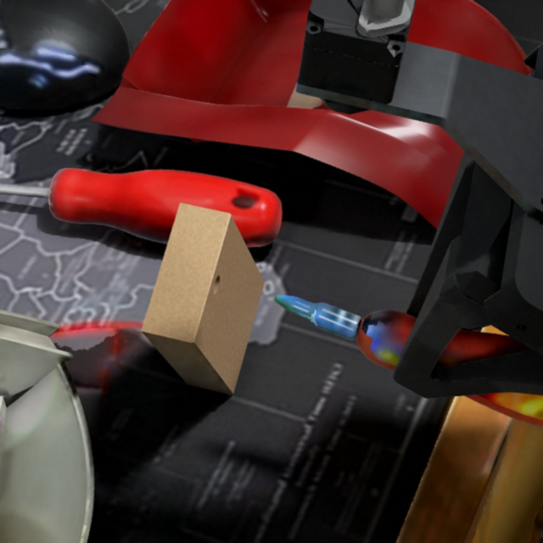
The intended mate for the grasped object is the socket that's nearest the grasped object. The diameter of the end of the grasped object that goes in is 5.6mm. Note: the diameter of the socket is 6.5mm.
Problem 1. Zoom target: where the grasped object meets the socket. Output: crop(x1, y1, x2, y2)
crop(180, 180, 400, 400)
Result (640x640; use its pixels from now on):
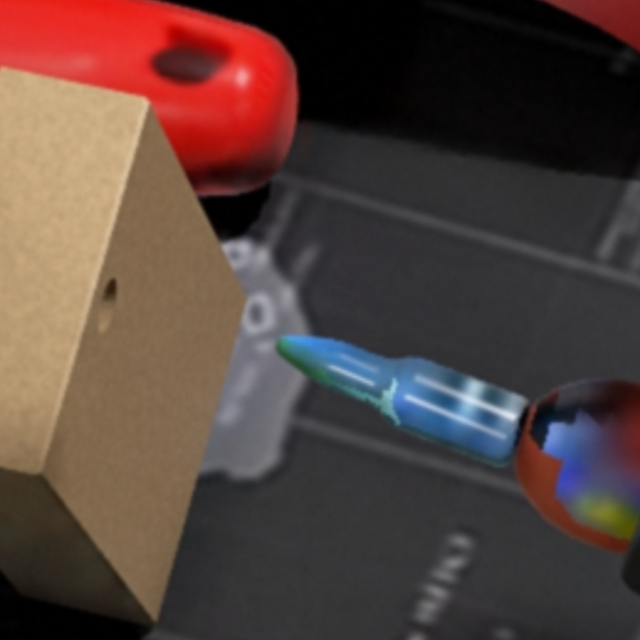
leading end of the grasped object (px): (276, 343)
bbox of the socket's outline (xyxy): [98, 277, 116, 333]
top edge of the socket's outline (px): (113, 277)
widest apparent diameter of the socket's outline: 57 px
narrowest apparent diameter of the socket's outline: 14 px
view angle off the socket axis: 75.8°
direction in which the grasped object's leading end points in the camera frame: [-0.95, -0.30, 0.08]
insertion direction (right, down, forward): [-0.95, -0.21, 0.21]
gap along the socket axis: 20.3 mm
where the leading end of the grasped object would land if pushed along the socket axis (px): (106, 305)
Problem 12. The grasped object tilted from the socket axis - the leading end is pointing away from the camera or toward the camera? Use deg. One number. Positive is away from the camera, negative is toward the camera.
-7.9
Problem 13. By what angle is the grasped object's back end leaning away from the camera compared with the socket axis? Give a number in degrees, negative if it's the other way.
7.9
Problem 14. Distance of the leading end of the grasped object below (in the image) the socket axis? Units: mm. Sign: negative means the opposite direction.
0.0
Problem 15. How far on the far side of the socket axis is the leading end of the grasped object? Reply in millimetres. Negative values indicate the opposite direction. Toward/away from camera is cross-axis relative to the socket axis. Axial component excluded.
-0.3
